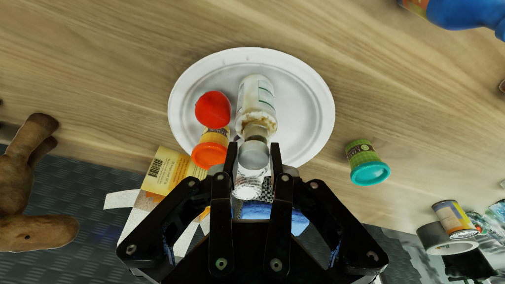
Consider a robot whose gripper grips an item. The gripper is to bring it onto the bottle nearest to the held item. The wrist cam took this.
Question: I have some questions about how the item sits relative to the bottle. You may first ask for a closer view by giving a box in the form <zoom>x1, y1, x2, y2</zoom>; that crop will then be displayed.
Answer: <zoom>210, 90, 310, 190</zoom>
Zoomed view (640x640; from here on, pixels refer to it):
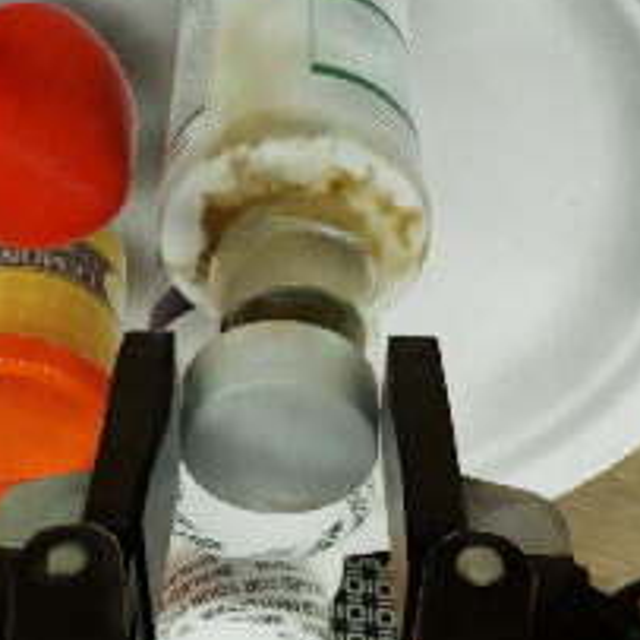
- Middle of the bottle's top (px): (293, 339)
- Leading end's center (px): (280, 391)
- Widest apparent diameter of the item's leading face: 197 px
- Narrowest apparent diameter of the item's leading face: 138 px
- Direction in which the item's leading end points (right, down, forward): [0.02, -0.69, 0.73]
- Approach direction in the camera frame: [0.02, -0.72, 0.70]
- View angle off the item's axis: 46°
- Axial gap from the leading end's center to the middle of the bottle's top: 10.3 mm
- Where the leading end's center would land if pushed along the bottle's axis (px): (281, 337)
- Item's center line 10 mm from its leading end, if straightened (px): (279, 448)
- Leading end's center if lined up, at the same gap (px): (292, 393)
